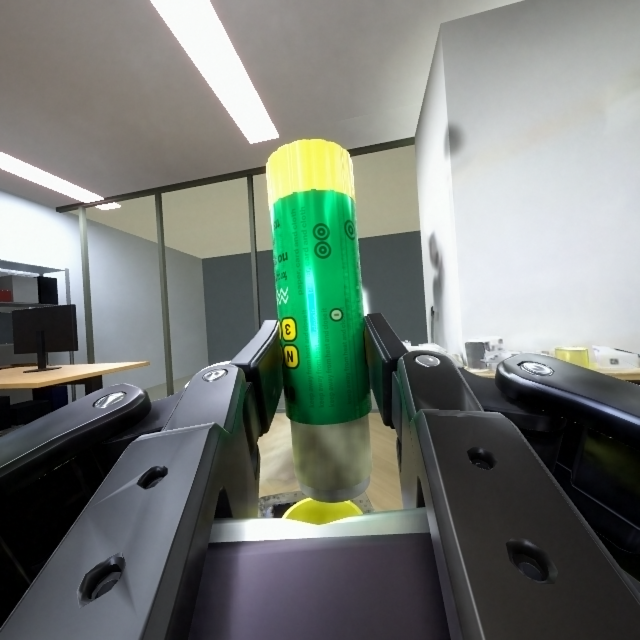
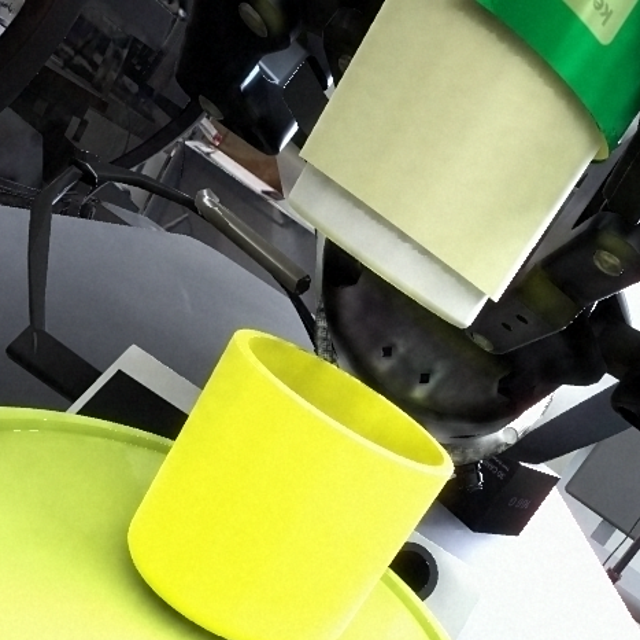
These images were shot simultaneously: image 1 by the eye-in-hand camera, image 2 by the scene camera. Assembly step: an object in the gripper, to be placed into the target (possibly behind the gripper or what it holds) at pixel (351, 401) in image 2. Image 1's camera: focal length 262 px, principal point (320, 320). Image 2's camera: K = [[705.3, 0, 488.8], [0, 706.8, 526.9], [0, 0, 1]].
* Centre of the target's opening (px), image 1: (322, 524)
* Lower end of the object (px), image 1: (334, 479)
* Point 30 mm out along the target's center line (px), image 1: (316, 437)
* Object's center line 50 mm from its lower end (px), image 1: (322, 336)
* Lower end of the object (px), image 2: (379, 269)
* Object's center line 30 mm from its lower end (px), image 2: (527, 29)
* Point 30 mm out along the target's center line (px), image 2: (486, 183)
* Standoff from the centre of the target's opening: 15.1 mm
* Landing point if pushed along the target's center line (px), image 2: (315, 376)
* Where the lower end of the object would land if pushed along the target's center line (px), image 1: (337, 523)
